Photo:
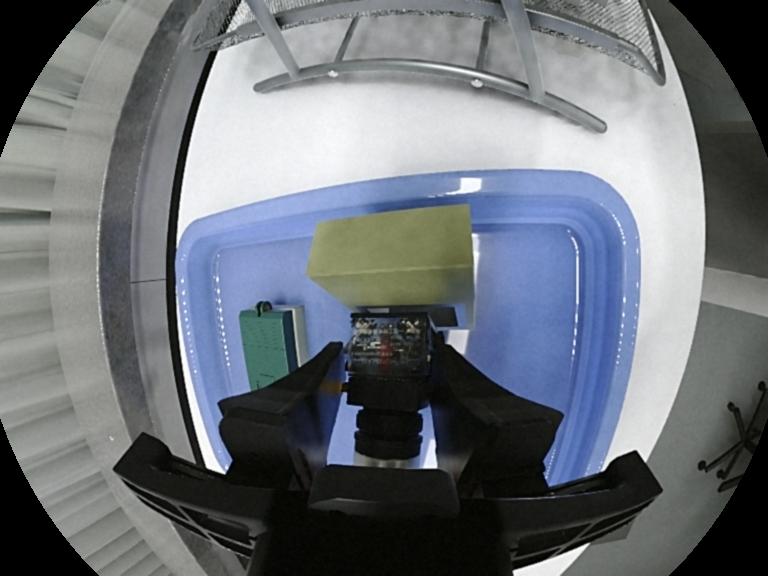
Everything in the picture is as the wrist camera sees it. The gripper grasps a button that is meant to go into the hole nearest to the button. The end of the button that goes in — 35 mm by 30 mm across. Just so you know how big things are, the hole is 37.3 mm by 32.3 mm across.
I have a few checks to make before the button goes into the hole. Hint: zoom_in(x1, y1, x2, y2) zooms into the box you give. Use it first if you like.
zoom_in(270, 280, 540, 550)
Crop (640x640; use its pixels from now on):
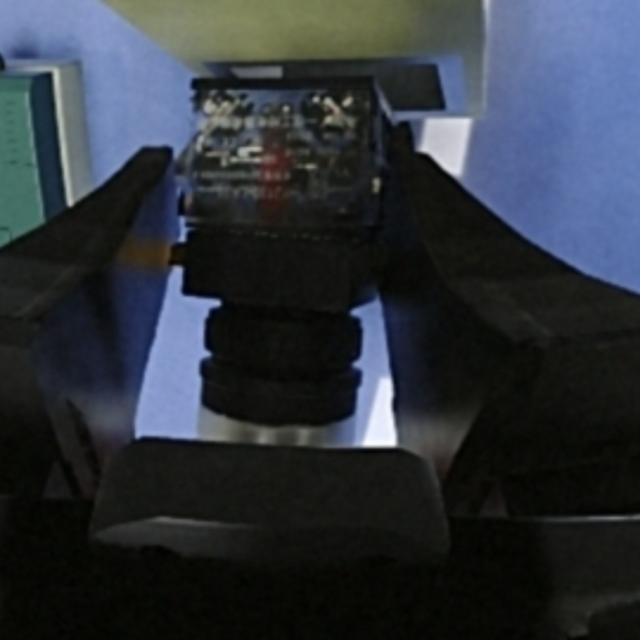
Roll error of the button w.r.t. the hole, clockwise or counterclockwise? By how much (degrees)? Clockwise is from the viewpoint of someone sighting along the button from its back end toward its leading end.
clockwise, 1 degree
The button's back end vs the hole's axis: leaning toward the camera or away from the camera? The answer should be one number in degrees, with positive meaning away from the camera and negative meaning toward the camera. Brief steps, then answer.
If it were straight, the button would be seen about 75° from end-on
It's seen about 76° from end-on
Its back end leans 76 - 75 = 1° away from the camera, so its leading end points toward the camera
Answer: 1
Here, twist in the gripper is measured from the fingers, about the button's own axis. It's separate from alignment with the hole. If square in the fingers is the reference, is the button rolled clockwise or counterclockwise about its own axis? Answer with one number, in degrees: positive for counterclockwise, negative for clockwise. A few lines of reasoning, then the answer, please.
Across its leading end, its midline runs from (220, 97) to (385, 96)
Square in the fingers, that would run from (215, 91) to (385, 102)
So it's rolled about 15° counterclockwise
Answer: 15
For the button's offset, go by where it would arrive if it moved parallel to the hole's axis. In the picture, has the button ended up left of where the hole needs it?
Yes
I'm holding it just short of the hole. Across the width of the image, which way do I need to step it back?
To the right.
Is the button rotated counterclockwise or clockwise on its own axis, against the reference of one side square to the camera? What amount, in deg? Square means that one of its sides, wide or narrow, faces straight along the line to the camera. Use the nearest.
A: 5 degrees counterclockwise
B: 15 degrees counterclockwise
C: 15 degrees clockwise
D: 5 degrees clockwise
B
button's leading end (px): (300, 97)
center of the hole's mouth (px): (346, 91)
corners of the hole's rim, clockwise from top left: (227, 67), (436, 63), (447, 110), (279, 112)
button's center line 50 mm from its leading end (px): (281, 358)
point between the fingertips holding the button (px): (290, 184)
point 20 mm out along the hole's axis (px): (341, 194)
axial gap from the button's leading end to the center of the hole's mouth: 1.7 mm
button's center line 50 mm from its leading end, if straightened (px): (280, 358)
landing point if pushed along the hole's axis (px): (300, 88)
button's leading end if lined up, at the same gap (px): (346, 100)
